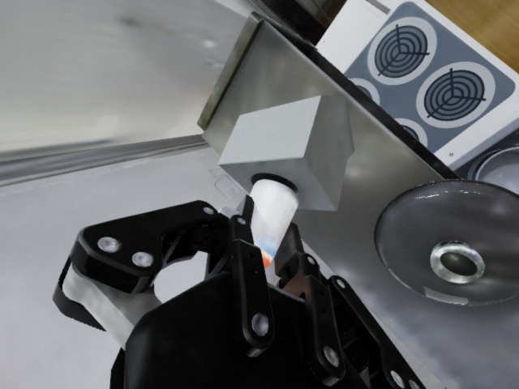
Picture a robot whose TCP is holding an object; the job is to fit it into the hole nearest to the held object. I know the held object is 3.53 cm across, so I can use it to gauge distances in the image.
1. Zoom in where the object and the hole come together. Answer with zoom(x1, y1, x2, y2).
zoom(220, 160, 350, 290)
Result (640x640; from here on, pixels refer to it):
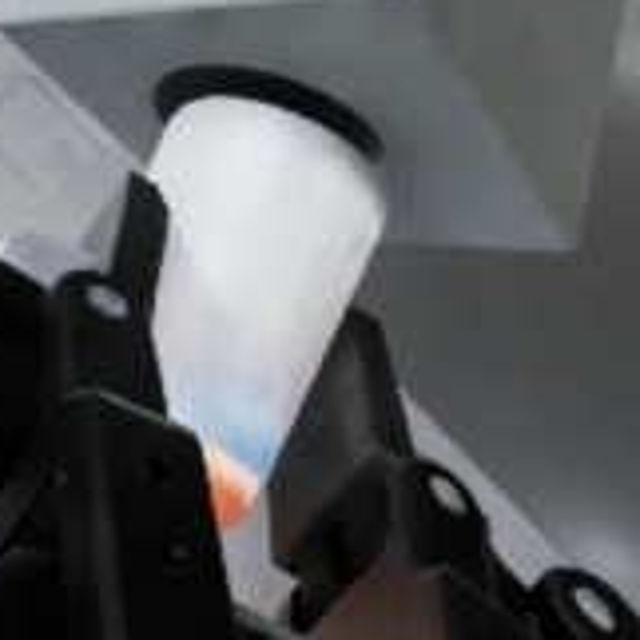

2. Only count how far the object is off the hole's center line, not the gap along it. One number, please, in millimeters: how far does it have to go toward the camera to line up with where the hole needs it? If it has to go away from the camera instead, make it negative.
+3.7 mm

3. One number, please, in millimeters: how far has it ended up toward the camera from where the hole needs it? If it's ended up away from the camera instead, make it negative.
-3.7 mm

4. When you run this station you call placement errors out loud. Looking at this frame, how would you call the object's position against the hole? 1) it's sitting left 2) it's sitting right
2

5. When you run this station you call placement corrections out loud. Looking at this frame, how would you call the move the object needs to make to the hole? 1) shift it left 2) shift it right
1

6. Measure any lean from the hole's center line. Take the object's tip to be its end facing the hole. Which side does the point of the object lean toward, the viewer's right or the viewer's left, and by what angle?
The viewer's right, 5°

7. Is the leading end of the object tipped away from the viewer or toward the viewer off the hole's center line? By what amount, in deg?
1 degree away
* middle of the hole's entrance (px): (267, 133)
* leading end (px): (279, 163)
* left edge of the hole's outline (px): (152, 96)
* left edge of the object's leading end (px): (173, 119)
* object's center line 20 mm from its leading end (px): (229, 279)
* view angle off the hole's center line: 64 degrees
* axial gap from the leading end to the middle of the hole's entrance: 2.4 mm
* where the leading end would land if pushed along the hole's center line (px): (284, 149)
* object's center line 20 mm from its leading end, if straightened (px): (241, 284)
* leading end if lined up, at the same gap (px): (262, 147)
